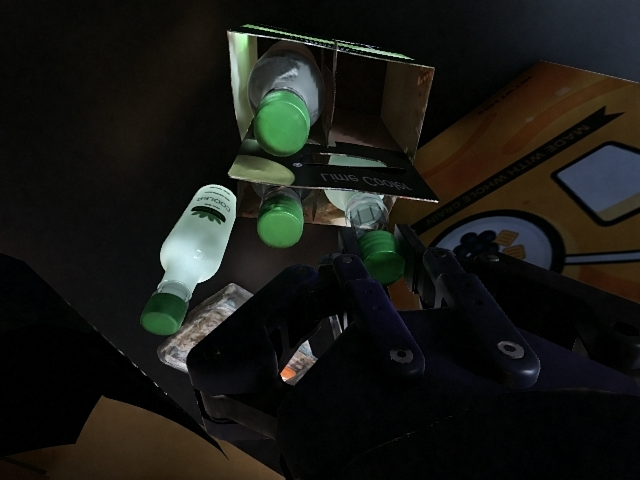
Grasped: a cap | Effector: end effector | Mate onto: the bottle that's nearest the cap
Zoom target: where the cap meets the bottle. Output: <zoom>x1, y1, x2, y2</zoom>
<zoom>320, 190, 420, 290</zoom>
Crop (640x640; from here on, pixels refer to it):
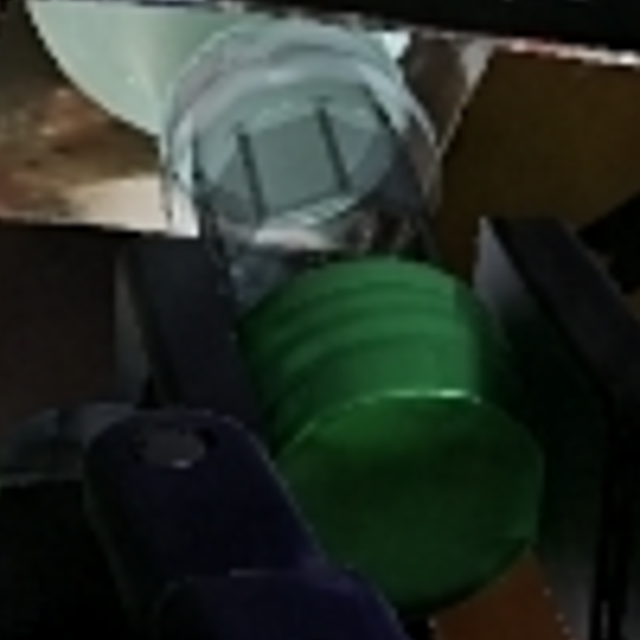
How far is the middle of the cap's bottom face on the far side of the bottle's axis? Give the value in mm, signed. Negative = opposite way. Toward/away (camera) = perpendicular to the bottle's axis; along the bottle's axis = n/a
3.6
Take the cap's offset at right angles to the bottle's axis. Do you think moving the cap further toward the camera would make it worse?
No
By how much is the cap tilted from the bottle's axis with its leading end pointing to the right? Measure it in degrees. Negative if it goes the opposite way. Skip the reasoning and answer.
-1
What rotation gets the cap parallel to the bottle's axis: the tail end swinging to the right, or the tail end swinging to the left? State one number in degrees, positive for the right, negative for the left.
-1
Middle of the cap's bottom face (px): [352, 376]
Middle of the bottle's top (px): [331, 285]
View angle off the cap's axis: 40 degrees
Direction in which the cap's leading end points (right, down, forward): [-0.06, -0.60, 0.80]
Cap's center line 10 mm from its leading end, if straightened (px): [374, 452]
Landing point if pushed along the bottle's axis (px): [335, 318]
